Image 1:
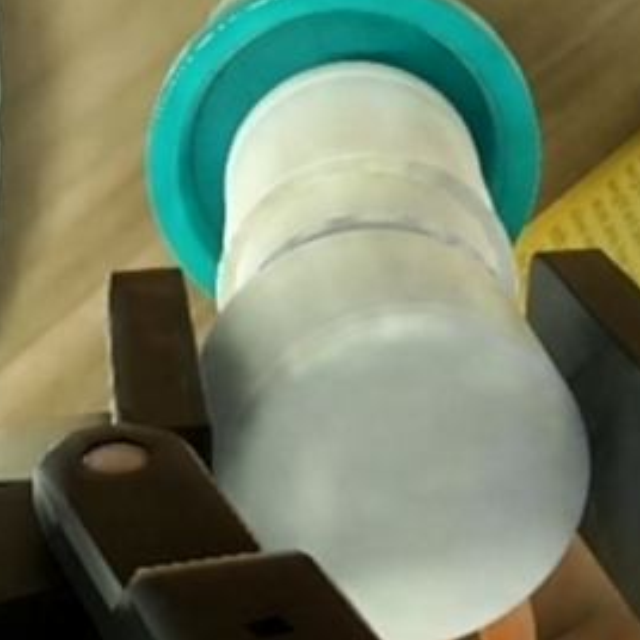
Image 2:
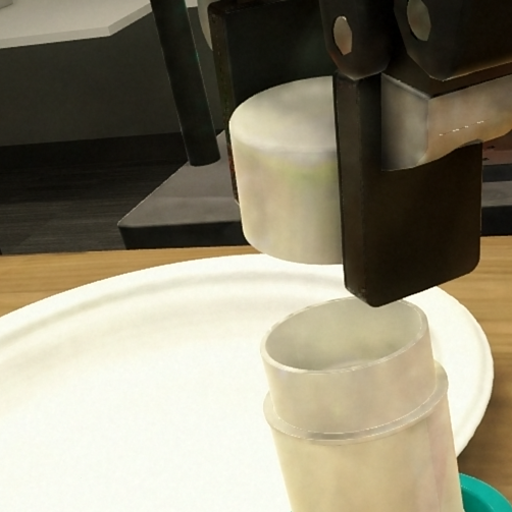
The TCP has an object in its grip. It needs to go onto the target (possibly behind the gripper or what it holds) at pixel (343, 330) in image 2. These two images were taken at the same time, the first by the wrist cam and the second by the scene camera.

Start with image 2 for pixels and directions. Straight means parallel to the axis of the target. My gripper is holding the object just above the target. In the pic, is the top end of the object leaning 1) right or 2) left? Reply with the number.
1

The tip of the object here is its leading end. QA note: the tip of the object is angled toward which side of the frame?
Left

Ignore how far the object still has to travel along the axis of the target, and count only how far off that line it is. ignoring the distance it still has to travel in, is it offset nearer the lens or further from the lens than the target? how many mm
further from the lens, 4.1 mm

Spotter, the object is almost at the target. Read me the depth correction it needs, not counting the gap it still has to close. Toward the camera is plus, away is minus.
+4.1 mm

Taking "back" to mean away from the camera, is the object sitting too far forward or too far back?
too far back

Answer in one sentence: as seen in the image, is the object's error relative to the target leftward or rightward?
Its error is rightward.

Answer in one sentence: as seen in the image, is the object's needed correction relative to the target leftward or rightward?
Its needed correction is leftward.

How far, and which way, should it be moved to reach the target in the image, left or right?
2.9 mm left

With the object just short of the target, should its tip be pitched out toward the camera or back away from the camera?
Out toward the camera
